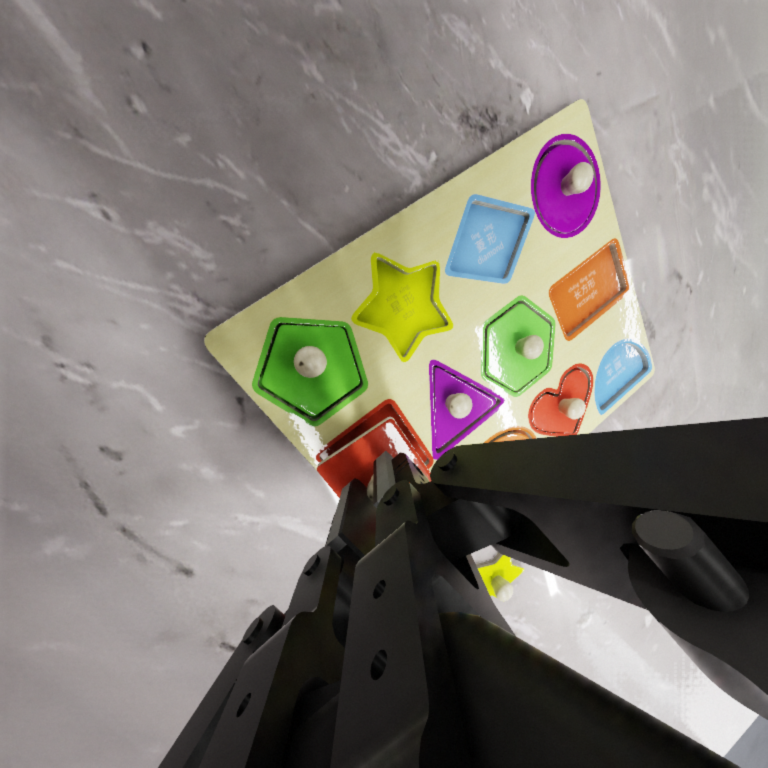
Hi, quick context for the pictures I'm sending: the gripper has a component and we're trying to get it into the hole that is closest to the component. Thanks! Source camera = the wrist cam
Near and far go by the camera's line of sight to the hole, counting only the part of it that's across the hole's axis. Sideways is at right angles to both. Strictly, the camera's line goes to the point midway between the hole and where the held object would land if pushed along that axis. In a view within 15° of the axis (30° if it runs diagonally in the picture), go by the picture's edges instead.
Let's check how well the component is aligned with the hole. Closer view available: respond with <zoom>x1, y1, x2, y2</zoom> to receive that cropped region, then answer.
<zoom>260, 320, 490, 550</zoom>
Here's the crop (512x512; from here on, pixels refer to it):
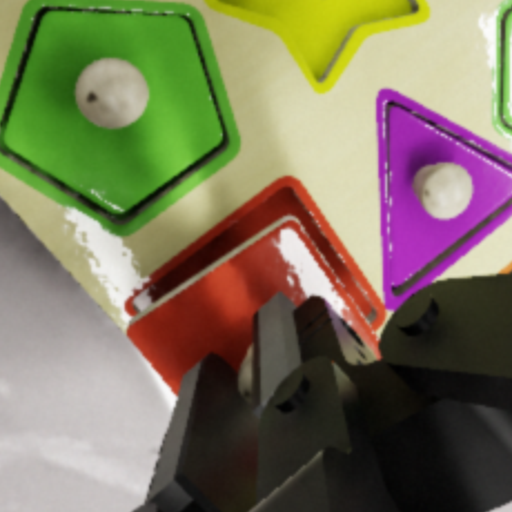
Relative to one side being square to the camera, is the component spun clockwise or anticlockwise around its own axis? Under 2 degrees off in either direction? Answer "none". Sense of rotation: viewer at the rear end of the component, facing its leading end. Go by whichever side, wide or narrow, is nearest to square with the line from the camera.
Anticlockwise
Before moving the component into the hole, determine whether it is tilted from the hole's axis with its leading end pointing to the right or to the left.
Right
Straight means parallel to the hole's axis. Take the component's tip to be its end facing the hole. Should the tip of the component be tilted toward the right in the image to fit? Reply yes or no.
no
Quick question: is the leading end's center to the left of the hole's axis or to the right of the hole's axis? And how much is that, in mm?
Left, 3.3 mm
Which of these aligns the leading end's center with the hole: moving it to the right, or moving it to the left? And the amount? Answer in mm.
Right, 3.3 mm
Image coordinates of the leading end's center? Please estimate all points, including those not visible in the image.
(263, 340)
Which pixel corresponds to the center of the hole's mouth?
(263, 310)
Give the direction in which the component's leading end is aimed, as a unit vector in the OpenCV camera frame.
[-0.11, -0.19, 0.98]
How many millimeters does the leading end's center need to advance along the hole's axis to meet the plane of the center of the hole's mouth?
11.0 mm
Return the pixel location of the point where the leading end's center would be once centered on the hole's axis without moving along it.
(277, 333)
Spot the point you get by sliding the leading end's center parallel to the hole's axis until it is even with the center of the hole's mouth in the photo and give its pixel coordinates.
(250, 316)
